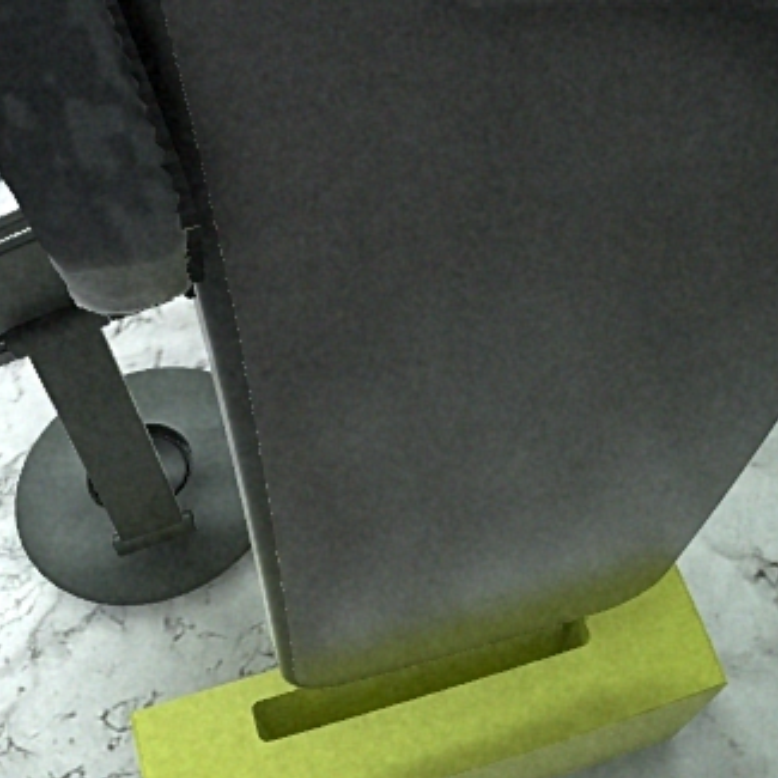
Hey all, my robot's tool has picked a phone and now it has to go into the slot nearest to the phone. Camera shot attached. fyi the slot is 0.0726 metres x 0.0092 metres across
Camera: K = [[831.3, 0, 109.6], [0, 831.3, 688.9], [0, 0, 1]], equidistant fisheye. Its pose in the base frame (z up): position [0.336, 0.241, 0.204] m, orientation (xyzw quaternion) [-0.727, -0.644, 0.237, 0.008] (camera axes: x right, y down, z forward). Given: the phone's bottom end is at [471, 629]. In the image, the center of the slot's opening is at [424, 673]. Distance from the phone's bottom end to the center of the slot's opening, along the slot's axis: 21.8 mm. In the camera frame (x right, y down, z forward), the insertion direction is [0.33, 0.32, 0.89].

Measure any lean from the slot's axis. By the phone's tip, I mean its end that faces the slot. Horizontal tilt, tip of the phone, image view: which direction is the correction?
Right

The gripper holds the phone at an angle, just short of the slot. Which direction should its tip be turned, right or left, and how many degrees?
Right, 5.4 degrees

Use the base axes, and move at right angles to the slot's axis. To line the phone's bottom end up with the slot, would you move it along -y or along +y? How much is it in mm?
8.1 mm -y

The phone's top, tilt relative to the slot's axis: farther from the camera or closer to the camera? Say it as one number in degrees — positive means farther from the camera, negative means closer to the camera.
-0.7

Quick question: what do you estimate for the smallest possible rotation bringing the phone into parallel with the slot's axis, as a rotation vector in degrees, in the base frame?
[5, -2, 0]

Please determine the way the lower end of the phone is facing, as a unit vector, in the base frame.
[-0.04, -0.09, -1.00]

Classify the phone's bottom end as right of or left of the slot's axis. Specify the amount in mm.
8.0 mm right

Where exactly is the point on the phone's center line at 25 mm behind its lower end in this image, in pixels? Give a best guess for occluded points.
[495, 569]

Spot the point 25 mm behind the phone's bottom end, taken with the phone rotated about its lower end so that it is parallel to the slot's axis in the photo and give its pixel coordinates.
[480, 566]

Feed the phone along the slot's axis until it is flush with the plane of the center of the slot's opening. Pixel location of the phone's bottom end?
[464, 671]
